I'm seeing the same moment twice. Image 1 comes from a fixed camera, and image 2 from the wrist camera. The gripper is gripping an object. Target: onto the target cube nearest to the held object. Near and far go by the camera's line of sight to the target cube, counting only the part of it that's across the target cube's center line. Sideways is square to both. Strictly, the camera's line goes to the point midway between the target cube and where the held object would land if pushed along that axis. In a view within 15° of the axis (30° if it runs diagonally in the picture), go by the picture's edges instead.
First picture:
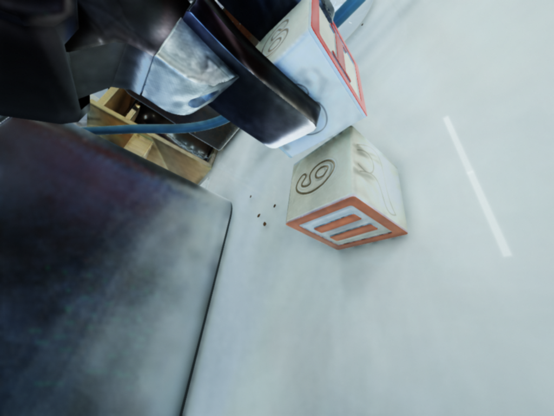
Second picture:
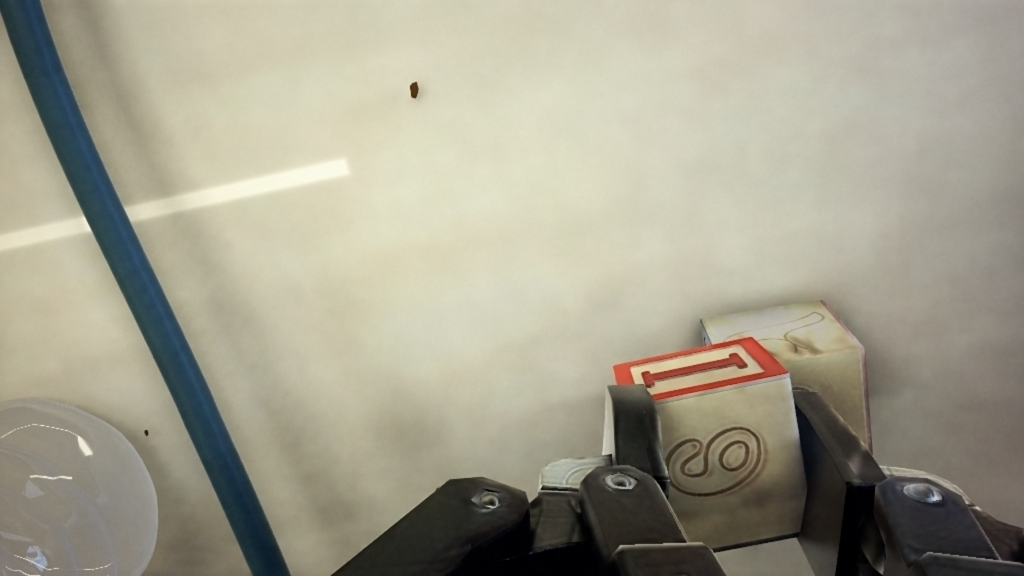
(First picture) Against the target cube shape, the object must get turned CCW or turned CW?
CW

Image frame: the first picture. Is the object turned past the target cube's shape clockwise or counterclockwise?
counterclockwise

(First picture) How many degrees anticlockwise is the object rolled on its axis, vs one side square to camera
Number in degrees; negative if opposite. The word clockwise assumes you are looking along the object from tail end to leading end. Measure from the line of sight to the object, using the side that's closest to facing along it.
-22

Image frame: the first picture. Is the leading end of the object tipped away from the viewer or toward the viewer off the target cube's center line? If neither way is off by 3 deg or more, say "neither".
Away

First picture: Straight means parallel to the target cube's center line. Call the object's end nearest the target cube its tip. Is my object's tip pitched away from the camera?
Yes.

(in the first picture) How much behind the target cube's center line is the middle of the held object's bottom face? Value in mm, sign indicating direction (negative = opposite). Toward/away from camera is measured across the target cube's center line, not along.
+15.3

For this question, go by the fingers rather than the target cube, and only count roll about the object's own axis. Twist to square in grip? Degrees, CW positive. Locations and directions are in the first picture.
+13°

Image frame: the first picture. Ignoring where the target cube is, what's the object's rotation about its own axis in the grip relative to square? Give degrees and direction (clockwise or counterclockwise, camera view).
13° counterclockwise
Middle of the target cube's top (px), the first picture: (316, 176)
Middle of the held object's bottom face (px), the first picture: (323, 113)
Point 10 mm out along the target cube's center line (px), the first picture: (296, 162)
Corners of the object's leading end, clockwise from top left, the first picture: (294, 111), (359, 65), (367, 117), (290, 159)
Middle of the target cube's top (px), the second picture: (799, 422)
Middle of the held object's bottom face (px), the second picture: (693, 419)
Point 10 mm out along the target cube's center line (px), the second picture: (813, 444)
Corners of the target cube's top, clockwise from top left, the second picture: (722, 368), (867, 346), (875, 473), (737, 492)
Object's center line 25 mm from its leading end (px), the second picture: (717, 462)
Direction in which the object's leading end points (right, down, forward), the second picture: [0.04, -0.16, 0.99]
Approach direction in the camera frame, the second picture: [0.04, -0.31, 0.95]
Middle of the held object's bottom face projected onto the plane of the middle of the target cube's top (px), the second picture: (689, 407)
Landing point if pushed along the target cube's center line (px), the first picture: (333, 122)

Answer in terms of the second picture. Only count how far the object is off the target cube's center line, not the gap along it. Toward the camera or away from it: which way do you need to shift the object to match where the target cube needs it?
Away

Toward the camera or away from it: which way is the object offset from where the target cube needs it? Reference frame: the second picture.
Toward
